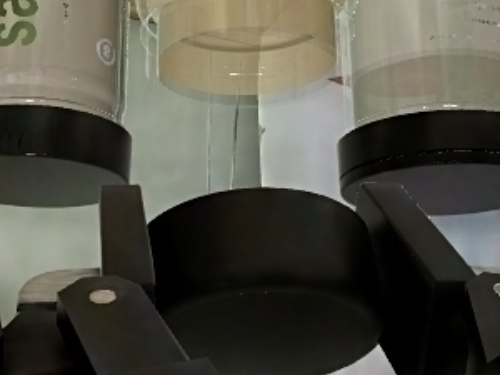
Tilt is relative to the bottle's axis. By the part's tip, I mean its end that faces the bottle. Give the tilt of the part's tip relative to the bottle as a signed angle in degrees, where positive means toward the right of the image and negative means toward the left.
-5°

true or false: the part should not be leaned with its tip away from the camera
true

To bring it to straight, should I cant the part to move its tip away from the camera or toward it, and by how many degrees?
Tip toward the camera, 17°

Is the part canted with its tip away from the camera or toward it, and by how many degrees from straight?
Tip away from the camera, 17°
